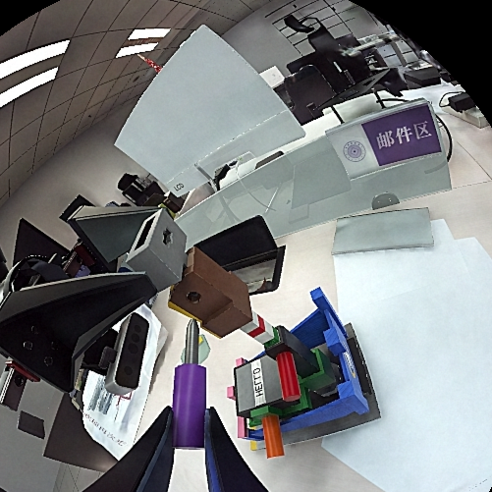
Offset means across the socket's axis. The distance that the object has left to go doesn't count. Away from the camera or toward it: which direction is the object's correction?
Toward the camera.
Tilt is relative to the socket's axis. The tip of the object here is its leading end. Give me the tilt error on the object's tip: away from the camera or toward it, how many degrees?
Toward the camera, 4°
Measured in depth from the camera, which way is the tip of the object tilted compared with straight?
Toward the camera
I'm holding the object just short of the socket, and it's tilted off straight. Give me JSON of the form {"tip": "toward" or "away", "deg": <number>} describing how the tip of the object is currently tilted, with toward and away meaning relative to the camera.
{"tip": "toward", "deg": 4}
